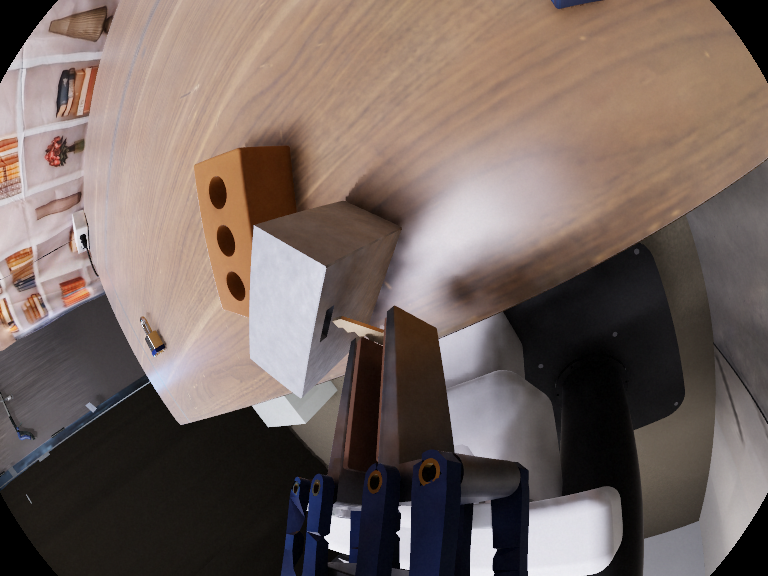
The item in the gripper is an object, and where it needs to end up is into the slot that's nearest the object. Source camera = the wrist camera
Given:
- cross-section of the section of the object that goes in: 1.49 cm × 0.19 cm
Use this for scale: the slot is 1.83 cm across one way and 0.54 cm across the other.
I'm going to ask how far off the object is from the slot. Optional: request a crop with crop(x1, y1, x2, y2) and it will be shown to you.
crop(290, 260, 400, 370)
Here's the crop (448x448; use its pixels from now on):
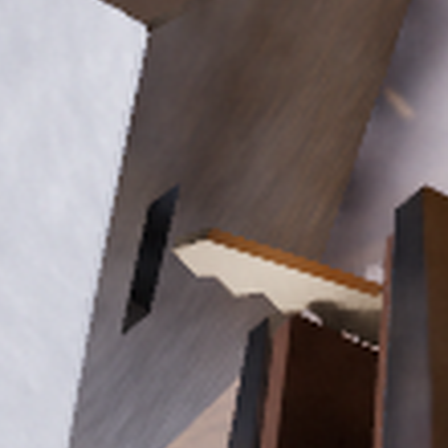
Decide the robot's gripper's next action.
Tilt the object's tail end 13 deg down in the image and 18 deg towards the camera, pivoting on its leading end. Roll it 8 deg clockwise, as seen from its tail end. Shift the object 3.1 mm down in the image. Then guide it straight in.
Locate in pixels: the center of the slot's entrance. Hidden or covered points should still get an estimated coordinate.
x=149, y=262
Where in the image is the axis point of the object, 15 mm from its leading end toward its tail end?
x=315, y=291
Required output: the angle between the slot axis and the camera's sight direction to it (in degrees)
69
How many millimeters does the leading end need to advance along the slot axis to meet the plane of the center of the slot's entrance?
1.3 mm
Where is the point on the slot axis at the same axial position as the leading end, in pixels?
x=159, y=269
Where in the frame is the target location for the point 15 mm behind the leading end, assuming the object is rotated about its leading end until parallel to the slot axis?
x=298, y=319
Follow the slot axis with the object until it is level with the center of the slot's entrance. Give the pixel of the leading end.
x=164, y=235
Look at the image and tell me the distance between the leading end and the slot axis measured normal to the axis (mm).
3.1
